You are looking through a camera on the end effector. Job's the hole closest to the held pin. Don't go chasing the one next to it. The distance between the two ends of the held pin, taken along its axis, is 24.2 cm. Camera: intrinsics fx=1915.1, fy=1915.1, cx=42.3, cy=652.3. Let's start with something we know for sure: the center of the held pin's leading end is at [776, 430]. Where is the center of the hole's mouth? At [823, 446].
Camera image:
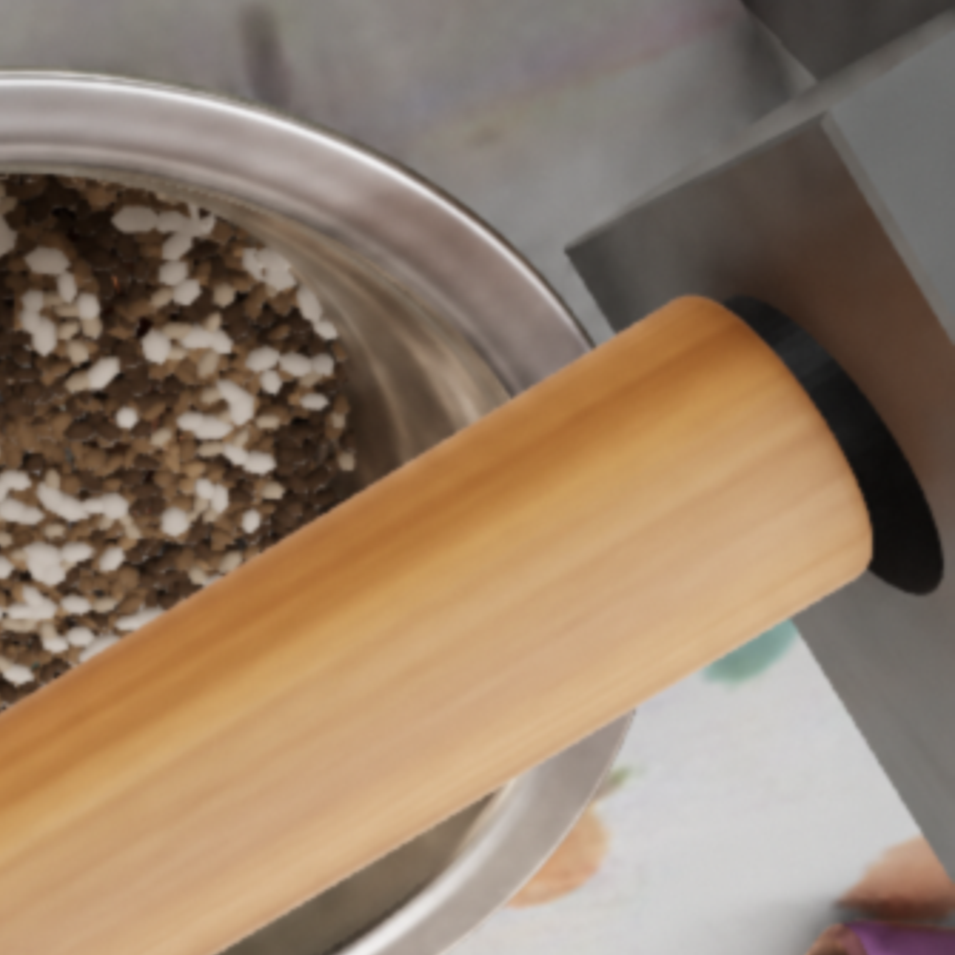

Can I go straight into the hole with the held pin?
No. Move the held pin 3.1 mm toward the bottom of the picture and 1.5 mm to the near side. Then push it straight in.
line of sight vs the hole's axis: 72°
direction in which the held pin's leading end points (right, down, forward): [0.85, -0.52, -0.10]
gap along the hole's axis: 1.9 mm
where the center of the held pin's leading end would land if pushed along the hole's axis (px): [796, 417]
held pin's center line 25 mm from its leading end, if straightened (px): [510, 596]
